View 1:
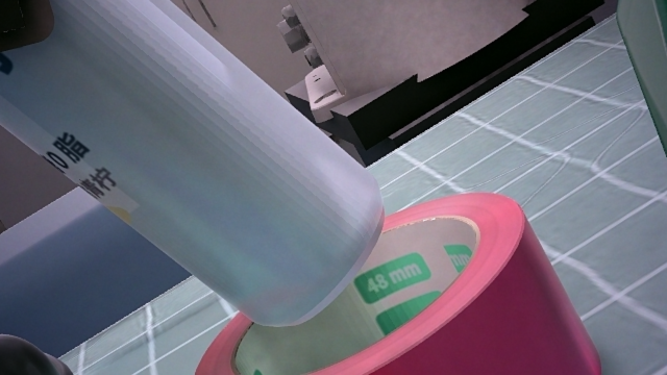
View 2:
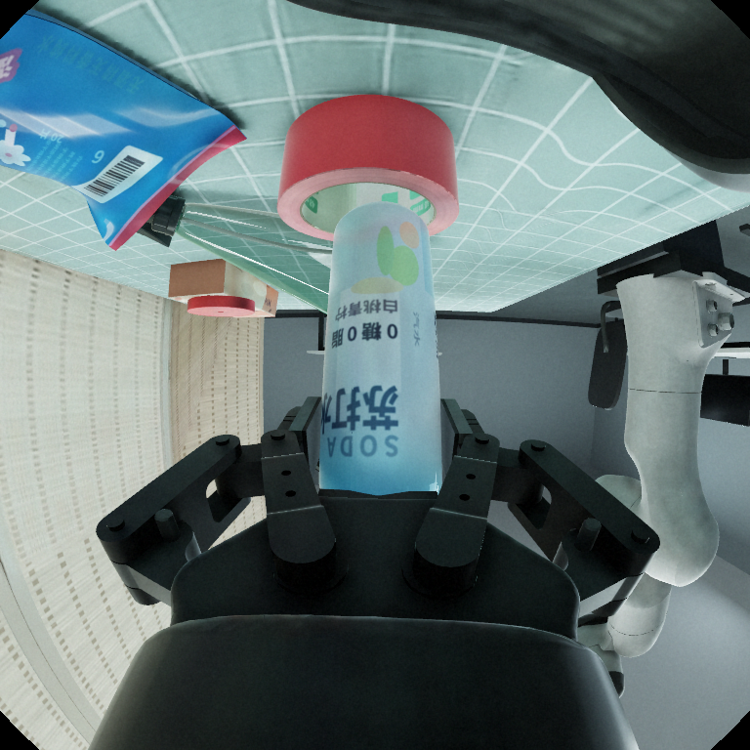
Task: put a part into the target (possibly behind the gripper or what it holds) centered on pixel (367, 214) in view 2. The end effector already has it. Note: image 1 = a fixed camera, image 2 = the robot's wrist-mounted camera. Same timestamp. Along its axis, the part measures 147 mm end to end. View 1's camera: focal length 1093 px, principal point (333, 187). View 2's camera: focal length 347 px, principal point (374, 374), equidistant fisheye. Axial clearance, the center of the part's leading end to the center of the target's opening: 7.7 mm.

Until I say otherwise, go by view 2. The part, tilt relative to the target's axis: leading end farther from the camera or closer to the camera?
farther
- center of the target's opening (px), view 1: (352, 293)
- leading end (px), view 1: (332, 264)
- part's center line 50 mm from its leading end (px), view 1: (192, 149)
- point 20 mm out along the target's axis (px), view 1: (316, 232)
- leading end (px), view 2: (381, 227)
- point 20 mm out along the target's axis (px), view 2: (367, 247)
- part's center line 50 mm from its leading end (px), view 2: (381, 304)
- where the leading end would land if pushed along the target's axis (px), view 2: (381, 215)
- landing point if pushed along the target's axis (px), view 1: (346, 286)
